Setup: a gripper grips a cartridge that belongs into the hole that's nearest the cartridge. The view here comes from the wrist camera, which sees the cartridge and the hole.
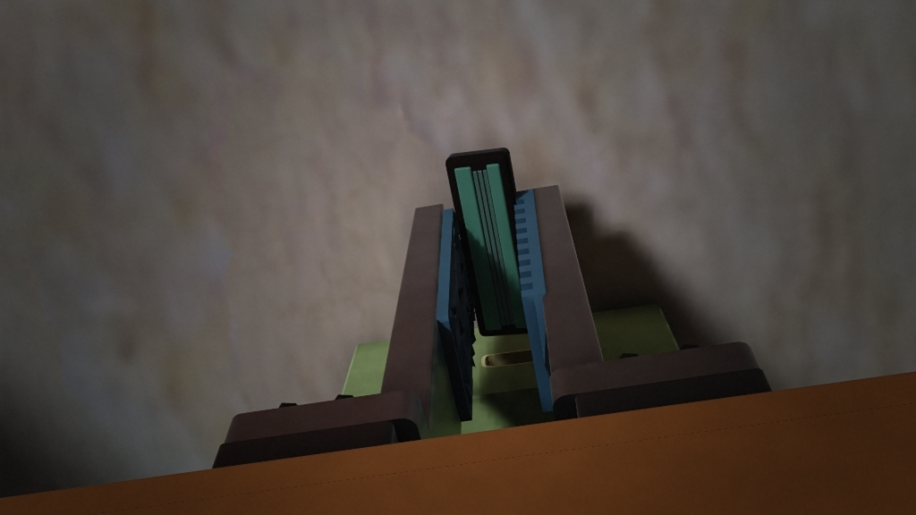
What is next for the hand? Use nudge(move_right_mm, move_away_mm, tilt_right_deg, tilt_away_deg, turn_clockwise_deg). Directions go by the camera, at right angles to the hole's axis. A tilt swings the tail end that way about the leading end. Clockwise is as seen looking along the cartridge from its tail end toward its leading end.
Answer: nudge(0.5, 1.8, 2, 4, -11)
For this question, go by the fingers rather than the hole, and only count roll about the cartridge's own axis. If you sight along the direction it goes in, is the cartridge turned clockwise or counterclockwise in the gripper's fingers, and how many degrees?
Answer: Clockwise, 10 degrees
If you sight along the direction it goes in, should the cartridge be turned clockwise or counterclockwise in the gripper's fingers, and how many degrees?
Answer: Counterclockwise, 10 degrees
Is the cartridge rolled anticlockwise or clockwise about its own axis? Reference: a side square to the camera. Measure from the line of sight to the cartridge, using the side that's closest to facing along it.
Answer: clockwise
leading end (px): (509, 331)
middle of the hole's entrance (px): (516, 357)
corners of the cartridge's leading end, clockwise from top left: (482, 328), (540, 324), (537, 335), (478, 339)
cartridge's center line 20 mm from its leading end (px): (493, 245)
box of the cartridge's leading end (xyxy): [478, 324, 540, 339]
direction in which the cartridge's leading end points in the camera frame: [0.18, 0.90, 0.39]
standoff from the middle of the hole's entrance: 7.0 mm
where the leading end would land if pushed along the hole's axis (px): (514, 361)
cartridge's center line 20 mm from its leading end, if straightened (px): (496, 242)
